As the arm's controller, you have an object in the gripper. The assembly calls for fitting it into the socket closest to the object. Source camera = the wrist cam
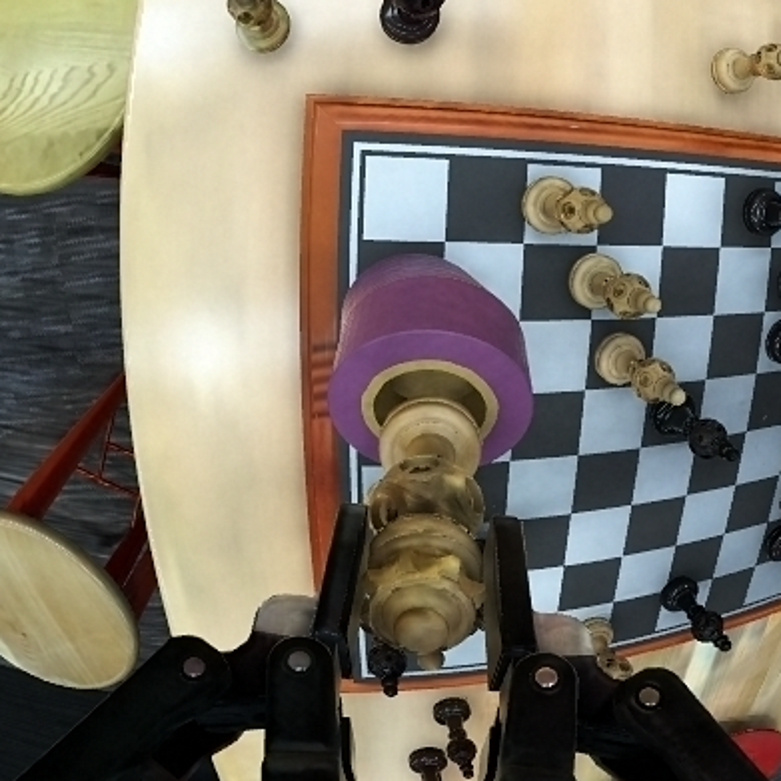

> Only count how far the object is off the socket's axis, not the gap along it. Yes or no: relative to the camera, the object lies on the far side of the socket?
Yes

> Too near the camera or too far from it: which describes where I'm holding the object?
Too far from it.

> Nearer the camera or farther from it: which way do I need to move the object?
Nearer the camera.

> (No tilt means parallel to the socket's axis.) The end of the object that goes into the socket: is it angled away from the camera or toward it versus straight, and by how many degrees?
Away from the camera, 28°

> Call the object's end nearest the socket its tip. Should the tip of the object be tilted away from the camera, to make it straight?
No

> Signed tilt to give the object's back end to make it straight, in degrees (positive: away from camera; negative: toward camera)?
+28°
